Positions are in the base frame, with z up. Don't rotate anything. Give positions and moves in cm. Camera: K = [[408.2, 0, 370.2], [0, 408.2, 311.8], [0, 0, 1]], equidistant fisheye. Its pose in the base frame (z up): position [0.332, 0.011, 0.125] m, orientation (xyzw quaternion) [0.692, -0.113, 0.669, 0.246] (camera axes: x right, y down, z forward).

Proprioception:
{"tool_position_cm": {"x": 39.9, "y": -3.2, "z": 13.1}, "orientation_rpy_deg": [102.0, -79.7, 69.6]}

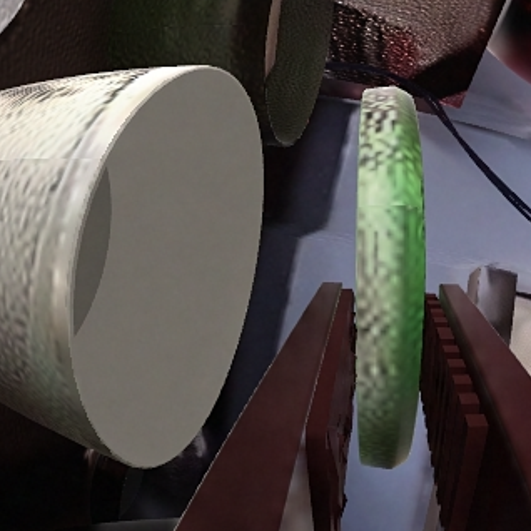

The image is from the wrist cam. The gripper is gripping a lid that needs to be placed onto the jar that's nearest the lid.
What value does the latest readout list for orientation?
[102.0, -79.7, 69.6]
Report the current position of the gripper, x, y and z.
{"x": 39.9, "y": -3.2, "z": 13.1}
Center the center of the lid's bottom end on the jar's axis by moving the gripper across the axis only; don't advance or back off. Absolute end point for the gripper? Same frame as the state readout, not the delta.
{"x": 37.3, "y": -2.7, "z": 13.1}
